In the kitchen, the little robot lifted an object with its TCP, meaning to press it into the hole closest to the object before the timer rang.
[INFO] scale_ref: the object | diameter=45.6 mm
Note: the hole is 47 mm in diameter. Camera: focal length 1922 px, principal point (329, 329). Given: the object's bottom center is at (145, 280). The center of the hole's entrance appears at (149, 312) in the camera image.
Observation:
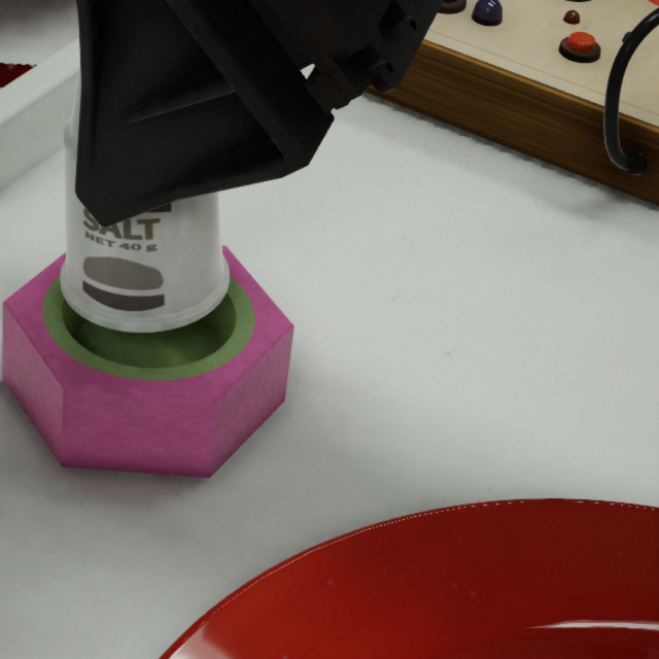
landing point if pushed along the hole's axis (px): (144, 292)

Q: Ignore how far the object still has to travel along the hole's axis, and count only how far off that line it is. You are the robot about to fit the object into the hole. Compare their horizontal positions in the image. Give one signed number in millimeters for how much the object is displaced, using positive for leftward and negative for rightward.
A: +2 mm

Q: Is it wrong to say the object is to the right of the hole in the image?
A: Yes
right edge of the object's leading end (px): (229, 281)
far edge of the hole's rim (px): (152, 260)
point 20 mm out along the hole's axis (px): (153, 252)

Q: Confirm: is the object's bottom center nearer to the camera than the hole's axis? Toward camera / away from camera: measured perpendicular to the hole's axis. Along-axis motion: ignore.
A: no

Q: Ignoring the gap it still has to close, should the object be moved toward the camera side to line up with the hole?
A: Yes
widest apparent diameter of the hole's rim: 175 px
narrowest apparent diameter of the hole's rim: 107 px
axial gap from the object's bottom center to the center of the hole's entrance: 4 mm
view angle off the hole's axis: 52 degrees
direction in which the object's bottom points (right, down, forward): [-0.03, 0.78, 0.63]
